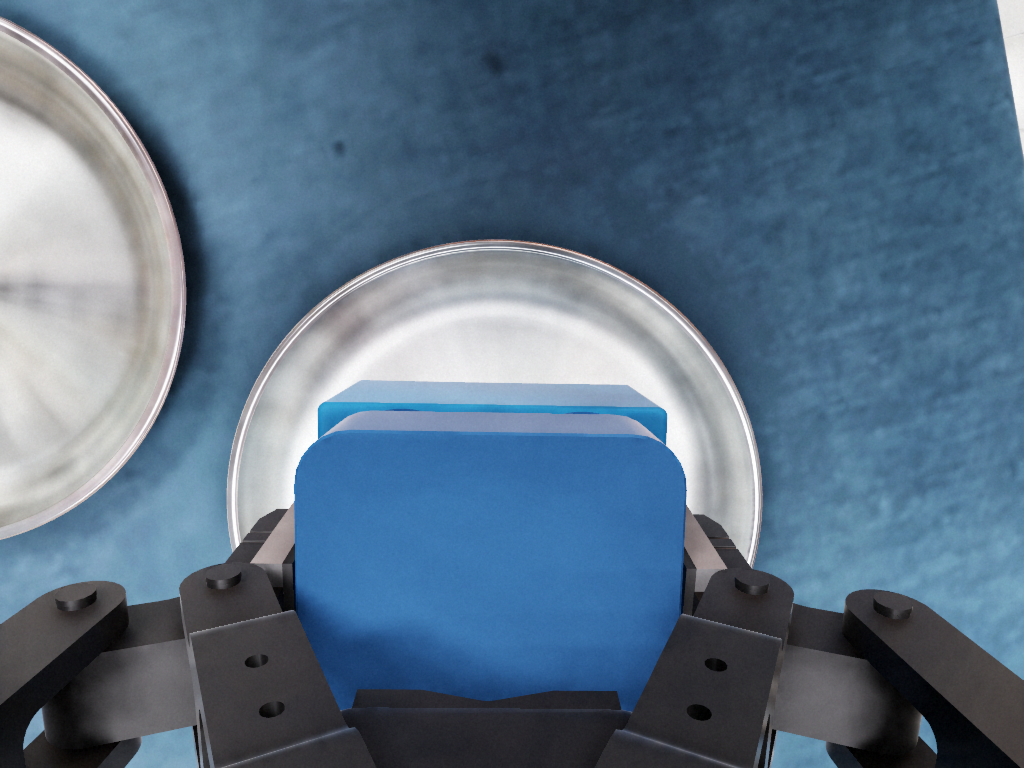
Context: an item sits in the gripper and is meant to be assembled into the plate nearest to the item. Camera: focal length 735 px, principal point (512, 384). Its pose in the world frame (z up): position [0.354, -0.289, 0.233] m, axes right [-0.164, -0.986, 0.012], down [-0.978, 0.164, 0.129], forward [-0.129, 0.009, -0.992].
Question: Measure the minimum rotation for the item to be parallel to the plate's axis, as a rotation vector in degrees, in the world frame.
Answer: [0, -1, 0]
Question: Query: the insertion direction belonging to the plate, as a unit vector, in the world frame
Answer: [0.00, 0.00, -1.00]
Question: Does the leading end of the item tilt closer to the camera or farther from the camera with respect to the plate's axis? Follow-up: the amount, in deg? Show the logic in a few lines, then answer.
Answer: Leading end at (492, 516)
50 mm back along its center line: (489, 607)
If it were straight, that would be at (487, 611)
The difference has a component of 3.7 px closer to the camera
At about 5.86 px/mm, that's 3.7 / 5.86 = 0.6 mm
Its tail end leans asin(0.6 / 50) = 1° that way, so its leading end points farther from the camera
=> 1° farther
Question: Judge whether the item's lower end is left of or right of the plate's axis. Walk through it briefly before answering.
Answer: Leading end at (492, 516), plate at (496, 512)
Gap along the axis ≈ 22.3 mm
Pushed straight in, it lands at (493, 490)
Its miss has a component of 4.3 px left
Scale that way ≈ 3.84 px/mm
Offset = 4.3 / 3.84 = 1.1 mm
=> left
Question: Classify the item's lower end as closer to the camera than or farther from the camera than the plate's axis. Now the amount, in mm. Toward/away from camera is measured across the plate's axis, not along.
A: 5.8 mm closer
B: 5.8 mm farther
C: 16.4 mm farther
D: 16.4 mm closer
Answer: A
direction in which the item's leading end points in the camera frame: [-0.02, -0.12, 0.99]
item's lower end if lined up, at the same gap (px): (496, 541)
